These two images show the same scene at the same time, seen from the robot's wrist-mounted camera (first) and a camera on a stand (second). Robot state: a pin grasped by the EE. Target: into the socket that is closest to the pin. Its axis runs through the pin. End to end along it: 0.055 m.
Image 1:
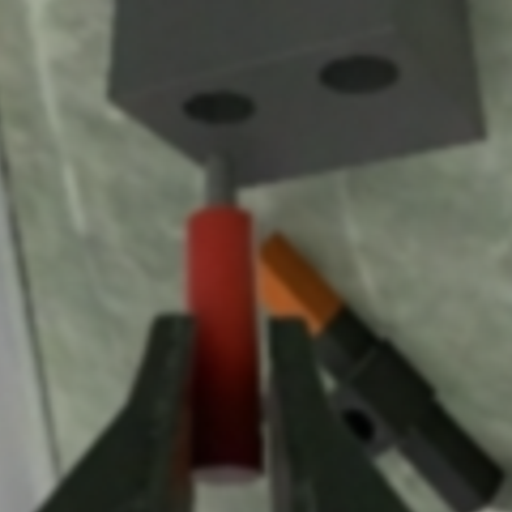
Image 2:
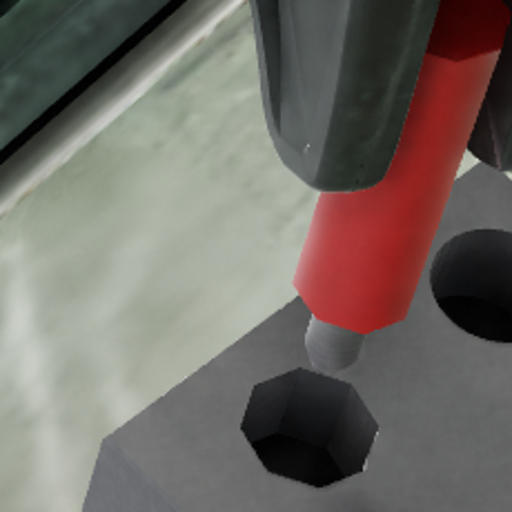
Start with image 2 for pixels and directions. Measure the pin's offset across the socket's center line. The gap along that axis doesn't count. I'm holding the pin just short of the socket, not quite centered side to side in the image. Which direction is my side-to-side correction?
Rightward.
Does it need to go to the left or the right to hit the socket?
right
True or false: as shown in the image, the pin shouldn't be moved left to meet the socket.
True
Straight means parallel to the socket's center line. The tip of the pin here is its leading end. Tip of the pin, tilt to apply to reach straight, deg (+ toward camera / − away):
-4°
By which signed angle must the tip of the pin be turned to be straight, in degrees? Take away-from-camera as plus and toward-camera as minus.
+4°
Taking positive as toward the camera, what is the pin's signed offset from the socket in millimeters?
-1.4 mm
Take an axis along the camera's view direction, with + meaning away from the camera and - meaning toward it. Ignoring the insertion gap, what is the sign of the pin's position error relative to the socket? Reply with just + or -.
+
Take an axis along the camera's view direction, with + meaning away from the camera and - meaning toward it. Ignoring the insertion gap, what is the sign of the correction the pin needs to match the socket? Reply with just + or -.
-
